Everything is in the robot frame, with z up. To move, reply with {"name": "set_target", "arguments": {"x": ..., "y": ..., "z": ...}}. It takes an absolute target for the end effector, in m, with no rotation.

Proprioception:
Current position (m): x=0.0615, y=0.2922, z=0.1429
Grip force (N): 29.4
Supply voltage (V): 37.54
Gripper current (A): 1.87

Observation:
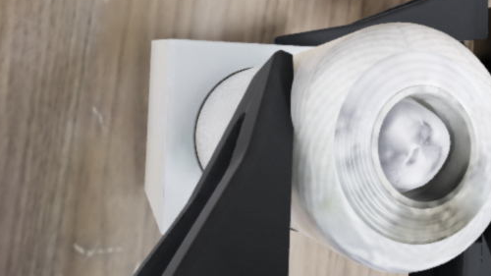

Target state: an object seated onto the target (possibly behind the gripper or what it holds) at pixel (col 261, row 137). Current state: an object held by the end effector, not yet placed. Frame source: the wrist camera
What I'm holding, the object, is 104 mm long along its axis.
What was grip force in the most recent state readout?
29.4 N
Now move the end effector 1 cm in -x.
{"name": "set_target", "arguments": {"x": 0.0515, "y": 0.2922, "z": 0.1429}}
